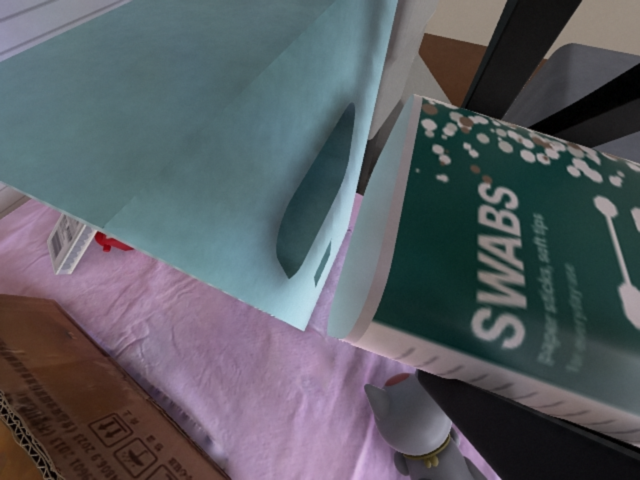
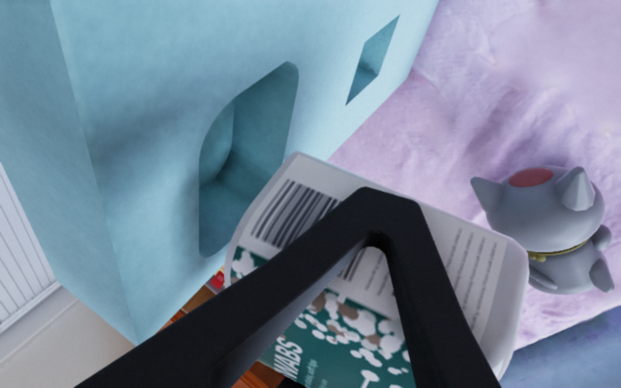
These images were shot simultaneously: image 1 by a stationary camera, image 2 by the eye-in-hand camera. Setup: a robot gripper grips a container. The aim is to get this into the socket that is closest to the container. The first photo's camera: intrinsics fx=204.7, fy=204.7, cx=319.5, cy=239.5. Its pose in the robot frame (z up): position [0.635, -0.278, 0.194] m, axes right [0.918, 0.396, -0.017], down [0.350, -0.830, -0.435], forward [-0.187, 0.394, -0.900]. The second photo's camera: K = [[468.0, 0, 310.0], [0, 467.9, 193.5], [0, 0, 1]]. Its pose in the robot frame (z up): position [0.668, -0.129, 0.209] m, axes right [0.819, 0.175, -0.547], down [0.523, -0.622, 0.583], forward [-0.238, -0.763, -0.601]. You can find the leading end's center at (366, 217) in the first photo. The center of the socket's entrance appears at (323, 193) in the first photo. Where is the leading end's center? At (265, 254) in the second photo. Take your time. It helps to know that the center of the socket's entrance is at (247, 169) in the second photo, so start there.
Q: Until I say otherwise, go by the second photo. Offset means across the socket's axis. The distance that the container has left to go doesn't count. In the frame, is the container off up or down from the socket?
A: down

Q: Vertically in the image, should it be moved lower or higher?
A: Higher

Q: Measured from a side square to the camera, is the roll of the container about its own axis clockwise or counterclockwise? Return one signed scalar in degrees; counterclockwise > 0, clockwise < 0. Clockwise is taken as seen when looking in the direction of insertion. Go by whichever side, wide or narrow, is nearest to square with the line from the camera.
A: -31

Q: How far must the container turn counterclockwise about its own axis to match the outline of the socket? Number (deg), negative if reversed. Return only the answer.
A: -1

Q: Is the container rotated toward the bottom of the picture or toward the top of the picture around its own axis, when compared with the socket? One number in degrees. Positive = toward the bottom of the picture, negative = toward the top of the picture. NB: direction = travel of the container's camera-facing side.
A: 1

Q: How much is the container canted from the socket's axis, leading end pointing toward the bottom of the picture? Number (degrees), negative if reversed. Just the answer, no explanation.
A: 9

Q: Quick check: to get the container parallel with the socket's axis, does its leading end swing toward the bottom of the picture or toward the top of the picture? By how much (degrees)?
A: 9° up

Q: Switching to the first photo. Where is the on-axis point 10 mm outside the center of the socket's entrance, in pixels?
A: (348, 202)

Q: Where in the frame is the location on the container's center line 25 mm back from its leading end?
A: (453, 247)

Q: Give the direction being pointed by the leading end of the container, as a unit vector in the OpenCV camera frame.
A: [-0.94, -0.33, 0.03]

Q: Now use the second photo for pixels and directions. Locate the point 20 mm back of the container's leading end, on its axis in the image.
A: (328, 284)

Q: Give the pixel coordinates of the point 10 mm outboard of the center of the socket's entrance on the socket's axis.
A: (275, 186)

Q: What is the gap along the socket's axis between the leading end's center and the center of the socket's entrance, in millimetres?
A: 18

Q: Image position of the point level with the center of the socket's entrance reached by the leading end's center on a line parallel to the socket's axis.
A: (217, 221)

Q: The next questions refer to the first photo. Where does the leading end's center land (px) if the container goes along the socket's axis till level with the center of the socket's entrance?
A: (306, 196)

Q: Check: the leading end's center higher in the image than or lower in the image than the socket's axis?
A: Lower
